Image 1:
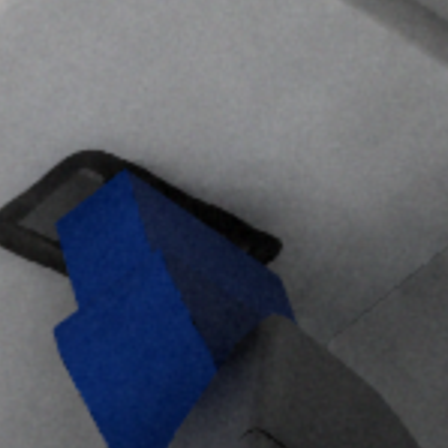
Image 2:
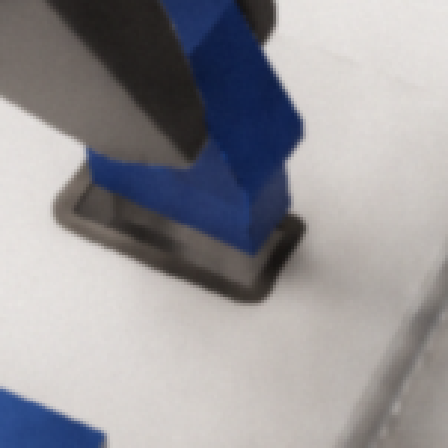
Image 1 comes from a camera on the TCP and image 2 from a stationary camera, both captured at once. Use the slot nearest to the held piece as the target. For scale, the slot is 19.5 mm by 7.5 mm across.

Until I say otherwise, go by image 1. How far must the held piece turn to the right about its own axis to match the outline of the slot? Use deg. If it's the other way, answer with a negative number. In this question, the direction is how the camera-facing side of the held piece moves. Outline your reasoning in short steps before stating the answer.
Across its leading end, its midline runs from (136, 277) to (206, 224)
Matched to the slot, that would run from (139, 278) to (203, 223)
So it's rolled about 5° to the right
Final answer: -5
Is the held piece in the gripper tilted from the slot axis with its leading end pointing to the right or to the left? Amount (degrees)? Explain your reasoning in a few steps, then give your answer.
Leading end at (171, 251)
10 mm back along its center line: (203, 352)
If it were straight, that would be at (209, 357)
The difference has a component of 4.4 px to the left
At about 14.26 px/mm, that's 4.4 / 14.26 = 0.3 mm
Its tail end leans asin(0.3 / 10) = 2° that way, so its leading end points to the right
Final answer: right, 2 degrees
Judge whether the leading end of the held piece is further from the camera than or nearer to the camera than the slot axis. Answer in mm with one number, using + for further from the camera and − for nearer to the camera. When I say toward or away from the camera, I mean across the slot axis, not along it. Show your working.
Image 1: leading end at (171, 251), slot at (140, 240)
Image 2: leading end at (191, 193), slot at (178, 220)
Let g be the gap along the axis, d the offset away from image 1's camera, and s the offset to the right in image 1
s ≈ 1.9 mm
In image 1 it looks 1.5 mm out along the axis: 0.79 g + 0.61 d = 1.5
In image 2 it looks 2.4 mm out along the axis: 0.55 g - 0.75 d + 0.38 s = 2.4
Solving: g = 2.3 mm, d = -0.5 mm
Final answer: -0.5
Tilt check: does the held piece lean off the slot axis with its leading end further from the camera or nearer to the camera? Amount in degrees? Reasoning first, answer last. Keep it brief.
If it were straight, the held piece would be seen about 53° from end-on
It's seen about 48° from end-on
Its tail end leans 53 - 48 = 5° nearer to the camera, so its leading end points further from the camera
Final answer: further, 5 degrees
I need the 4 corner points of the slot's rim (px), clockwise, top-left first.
(11, 228), (83, 165), (260, 251), (191, 308)
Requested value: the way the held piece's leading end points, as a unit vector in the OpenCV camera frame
[-0.27, -0.71, 0.66]
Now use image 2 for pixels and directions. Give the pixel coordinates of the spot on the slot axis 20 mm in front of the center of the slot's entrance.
(168, 97)
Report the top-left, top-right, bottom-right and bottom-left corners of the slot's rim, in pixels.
(108, 154), (286, 228), (251, 289), (70, 212)
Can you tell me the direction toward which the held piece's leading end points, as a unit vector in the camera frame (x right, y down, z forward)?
[0.06, 0.67, 0.74]
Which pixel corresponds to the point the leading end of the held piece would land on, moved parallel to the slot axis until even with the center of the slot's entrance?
(192, 207)
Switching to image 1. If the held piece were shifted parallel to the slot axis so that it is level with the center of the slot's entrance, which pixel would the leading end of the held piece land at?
(162, 227)
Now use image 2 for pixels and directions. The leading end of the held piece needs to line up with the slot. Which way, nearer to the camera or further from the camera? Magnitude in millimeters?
nearer, 1.4 mm
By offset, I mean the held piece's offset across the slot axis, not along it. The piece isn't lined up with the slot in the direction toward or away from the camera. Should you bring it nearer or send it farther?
Nearer
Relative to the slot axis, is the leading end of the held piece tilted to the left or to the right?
right
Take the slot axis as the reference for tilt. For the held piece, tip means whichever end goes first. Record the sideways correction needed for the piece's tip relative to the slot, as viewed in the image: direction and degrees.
Left, 4°
